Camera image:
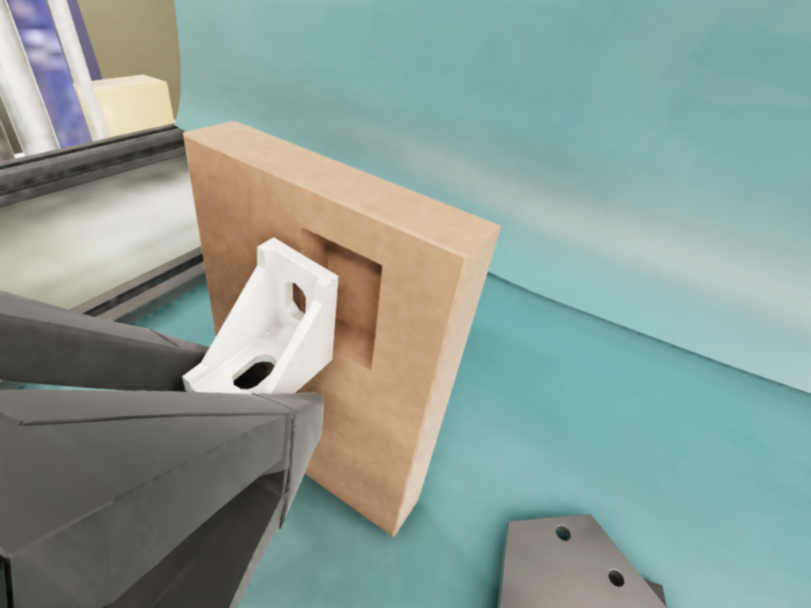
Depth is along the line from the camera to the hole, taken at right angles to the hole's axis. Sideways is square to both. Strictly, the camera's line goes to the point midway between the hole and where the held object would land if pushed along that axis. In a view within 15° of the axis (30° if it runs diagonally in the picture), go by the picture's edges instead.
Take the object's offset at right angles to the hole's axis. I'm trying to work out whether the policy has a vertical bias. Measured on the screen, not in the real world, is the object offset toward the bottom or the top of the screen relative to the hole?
Top
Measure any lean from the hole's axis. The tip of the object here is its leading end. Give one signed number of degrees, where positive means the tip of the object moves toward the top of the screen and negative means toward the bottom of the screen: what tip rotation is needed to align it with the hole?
-2
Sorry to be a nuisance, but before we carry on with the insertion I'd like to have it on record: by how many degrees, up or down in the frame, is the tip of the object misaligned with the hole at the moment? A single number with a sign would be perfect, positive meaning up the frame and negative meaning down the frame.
+2°
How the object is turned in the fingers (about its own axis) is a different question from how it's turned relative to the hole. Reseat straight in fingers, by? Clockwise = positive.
-13°
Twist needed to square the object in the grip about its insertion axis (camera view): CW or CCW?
CCW
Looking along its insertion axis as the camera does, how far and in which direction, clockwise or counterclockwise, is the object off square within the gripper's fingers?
It's 13° clockwise off square in the fingers.
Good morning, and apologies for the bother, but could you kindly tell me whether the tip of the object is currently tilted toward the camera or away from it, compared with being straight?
Toward
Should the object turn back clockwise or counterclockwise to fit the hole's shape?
counterclockwise
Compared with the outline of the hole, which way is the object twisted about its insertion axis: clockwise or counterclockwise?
It's twisted clockwise.
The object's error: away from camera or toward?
Away from the camera.
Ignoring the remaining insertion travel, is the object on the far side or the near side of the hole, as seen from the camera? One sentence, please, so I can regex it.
It is on the far side.
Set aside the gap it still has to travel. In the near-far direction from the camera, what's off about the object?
It's too far from the camera.
